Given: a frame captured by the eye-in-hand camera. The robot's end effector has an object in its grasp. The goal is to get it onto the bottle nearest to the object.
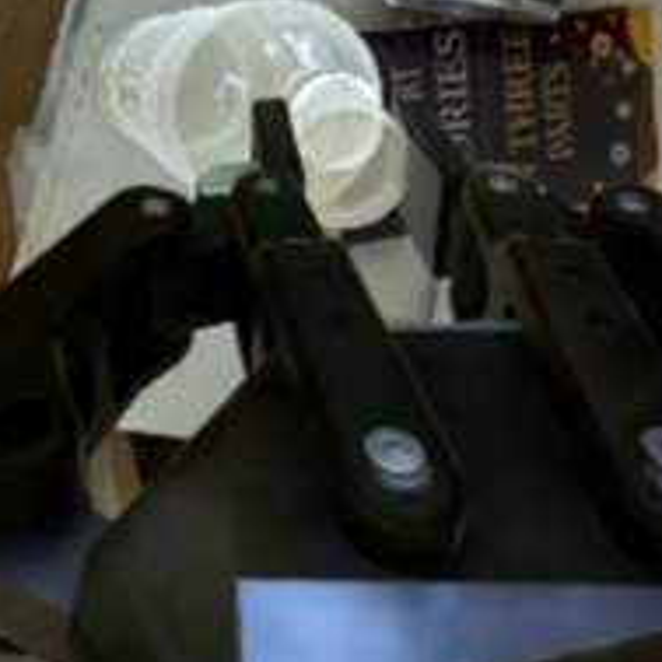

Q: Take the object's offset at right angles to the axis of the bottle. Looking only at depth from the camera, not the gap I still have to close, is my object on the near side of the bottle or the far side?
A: It's on the near side.
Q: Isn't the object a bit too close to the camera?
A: Yes
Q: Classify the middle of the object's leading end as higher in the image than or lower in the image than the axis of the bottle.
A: Lower
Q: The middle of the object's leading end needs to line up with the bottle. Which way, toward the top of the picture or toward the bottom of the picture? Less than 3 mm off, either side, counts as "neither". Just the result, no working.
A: Up
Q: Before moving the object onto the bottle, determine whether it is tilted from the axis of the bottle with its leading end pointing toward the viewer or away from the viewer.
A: Away
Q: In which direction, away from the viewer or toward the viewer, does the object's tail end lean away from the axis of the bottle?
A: Toward
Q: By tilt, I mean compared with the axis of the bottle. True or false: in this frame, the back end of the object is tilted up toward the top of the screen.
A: False
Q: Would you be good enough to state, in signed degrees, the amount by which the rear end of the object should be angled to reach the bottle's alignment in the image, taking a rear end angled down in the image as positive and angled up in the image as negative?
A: -12.2°
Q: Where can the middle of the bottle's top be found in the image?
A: (343, 122)
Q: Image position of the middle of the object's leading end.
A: (337, 152)
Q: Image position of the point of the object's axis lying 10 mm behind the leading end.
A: (346, 166)
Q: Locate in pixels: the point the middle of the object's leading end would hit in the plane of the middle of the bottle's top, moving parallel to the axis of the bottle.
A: (322, 147)
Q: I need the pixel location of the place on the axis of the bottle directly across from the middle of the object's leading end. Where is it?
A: (358, 126)
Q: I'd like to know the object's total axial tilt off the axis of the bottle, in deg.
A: 17.3
